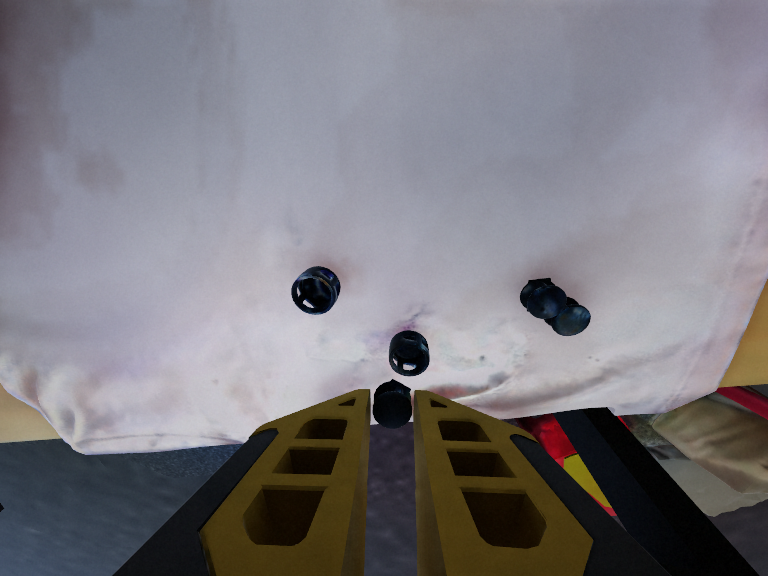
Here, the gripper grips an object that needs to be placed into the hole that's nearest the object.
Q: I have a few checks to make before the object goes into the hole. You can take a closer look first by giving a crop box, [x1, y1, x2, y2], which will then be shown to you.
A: [340, 320, 470, 450]
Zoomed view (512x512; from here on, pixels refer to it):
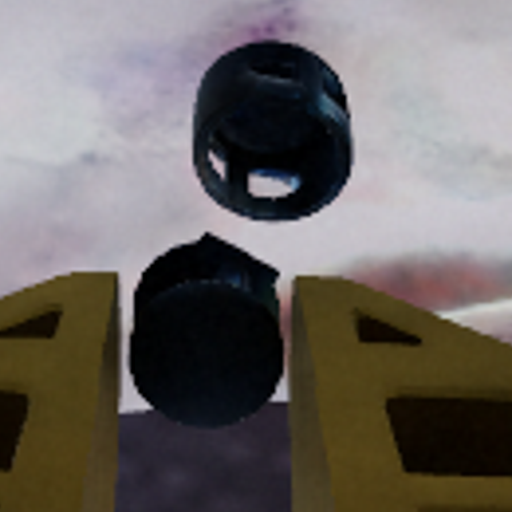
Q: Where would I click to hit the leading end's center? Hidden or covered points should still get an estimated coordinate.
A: [205, 306]
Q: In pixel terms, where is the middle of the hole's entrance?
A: [272, 162]
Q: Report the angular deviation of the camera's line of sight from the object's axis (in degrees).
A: 33
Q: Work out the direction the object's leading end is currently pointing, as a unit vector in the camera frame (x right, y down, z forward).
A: [0.03, -0.18, 0.98]
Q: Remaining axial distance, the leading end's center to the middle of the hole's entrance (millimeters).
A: 14.0 mm
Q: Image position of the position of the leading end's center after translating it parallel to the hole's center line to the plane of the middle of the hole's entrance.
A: [210, 199]
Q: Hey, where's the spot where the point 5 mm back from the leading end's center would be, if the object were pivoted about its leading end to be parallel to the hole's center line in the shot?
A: [203, 352]
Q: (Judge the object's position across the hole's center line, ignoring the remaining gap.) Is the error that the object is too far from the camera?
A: Yes
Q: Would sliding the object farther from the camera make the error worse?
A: Yes
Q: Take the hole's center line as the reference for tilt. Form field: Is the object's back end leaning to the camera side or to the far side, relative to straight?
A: The back end leans 13° to the camera side.
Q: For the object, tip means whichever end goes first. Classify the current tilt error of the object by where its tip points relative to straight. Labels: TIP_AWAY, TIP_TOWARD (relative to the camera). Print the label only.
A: TIP_AWAY
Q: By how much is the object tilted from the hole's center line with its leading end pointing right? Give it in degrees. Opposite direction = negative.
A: -2
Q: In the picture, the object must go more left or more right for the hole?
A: More right
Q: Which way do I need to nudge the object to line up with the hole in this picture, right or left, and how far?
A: Right, 6.2 mm
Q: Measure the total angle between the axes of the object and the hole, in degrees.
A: 13
